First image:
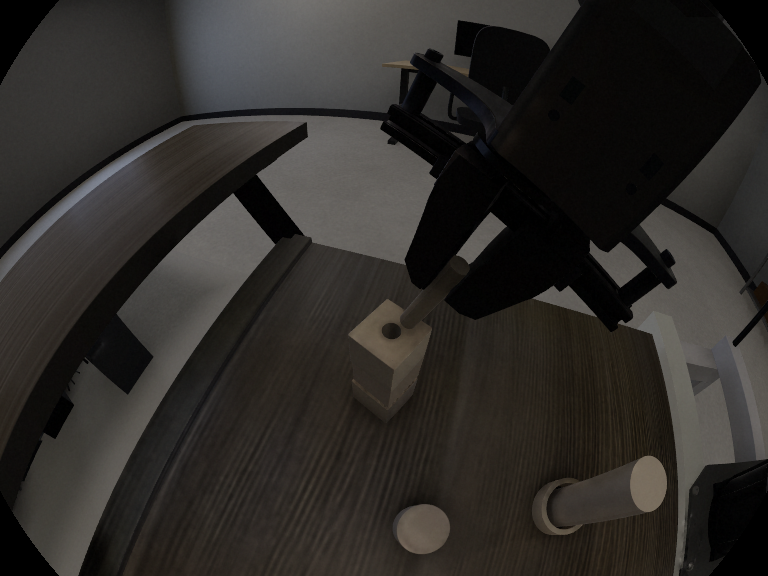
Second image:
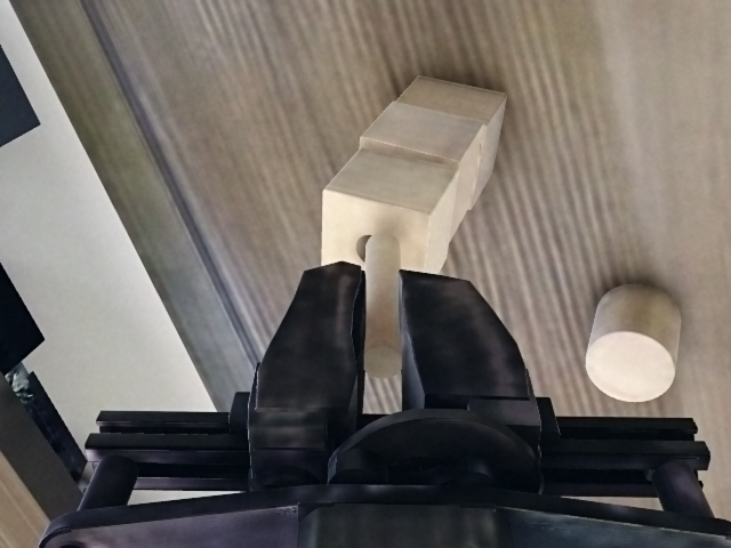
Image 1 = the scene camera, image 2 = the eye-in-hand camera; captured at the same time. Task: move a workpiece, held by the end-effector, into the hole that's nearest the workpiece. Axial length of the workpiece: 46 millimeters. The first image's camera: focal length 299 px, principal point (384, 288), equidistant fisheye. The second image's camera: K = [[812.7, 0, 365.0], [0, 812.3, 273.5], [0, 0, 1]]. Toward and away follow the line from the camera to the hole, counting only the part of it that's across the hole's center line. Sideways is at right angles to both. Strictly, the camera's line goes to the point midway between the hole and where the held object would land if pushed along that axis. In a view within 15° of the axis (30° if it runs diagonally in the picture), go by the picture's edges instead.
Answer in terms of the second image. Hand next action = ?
Tilt the workpiece's rear end 16 deg to the left and 12 deg away from the viewer, pivoting on its leading end. Move the workpiece 2 mm to the left and 7 mm away from the viewer. Then push it straight in.
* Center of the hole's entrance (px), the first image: (391, 330)
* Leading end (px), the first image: (407, 321)
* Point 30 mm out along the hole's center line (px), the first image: (396, 288)
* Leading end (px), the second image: (383, 246)
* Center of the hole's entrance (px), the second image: (372, 251)
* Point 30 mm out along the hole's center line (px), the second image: (327, 316)
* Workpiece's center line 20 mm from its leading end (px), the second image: (382, 290)
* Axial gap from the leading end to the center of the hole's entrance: 6 mm
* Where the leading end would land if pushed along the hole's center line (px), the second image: (390, 235)
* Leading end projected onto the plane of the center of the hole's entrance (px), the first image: (406, 328)
